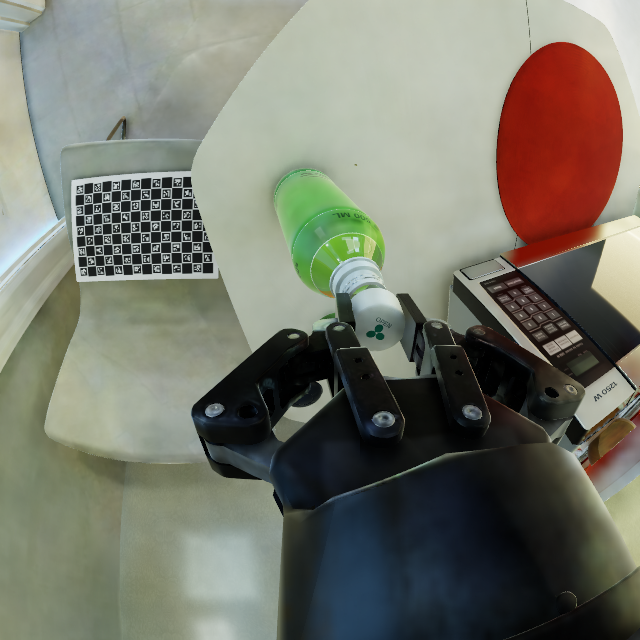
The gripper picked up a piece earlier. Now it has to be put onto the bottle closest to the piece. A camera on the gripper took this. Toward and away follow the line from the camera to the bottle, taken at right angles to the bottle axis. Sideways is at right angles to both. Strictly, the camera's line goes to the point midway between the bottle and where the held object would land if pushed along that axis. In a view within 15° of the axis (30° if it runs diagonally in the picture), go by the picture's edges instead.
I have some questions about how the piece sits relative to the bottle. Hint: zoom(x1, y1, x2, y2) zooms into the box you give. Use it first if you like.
zoom(330, 270, 430, 370)
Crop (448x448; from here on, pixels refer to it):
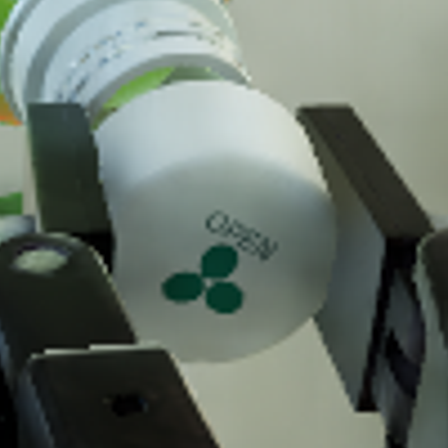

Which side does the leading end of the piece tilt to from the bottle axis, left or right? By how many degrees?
8° right

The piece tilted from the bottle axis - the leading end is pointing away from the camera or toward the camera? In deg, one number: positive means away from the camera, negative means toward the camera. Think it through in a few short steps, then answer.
Leading end at (193, 185)
10 mm back along its center line: (205, 230)
If it were straight, that would be at (223, 236)
The difference has a component of 11.5 px toward the camera
At about 6.03 px/mm, that's 11.5 / 6.03 = 1.9 mm
Its back end leans asin(1.9 / 10) = 11° that way, so its leading end points away from the camera
So: 11

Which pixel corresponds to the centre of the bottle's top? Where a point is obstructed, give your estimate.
(166, 137)

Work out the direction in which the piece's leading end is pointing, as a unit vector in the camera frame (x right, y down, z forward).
[0.00, -0.55, 0.83]

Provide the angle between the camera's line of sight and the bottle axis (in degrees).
41

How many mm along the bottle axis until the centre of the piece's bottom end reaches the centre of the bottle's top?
6.0 mm
